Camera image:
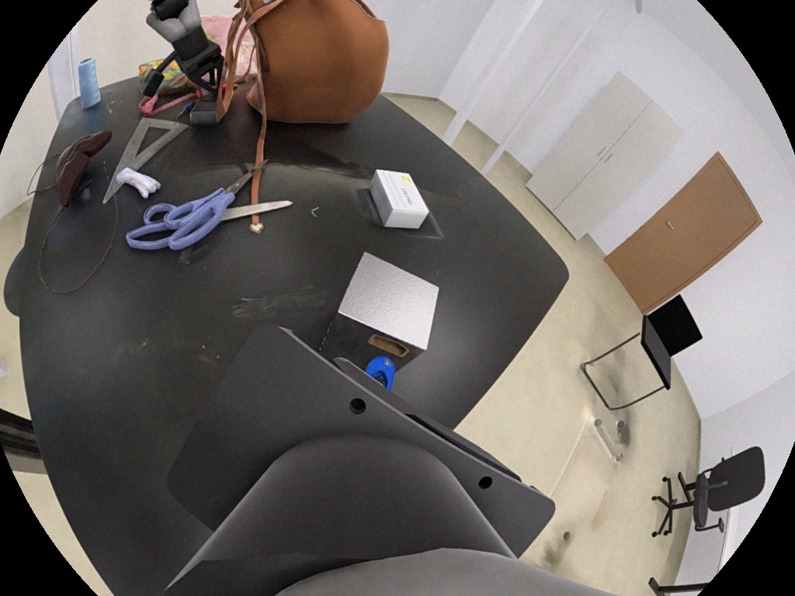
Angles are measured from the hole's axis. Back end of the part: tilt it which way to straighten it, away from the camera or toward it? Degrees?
Away from the camera, 4°
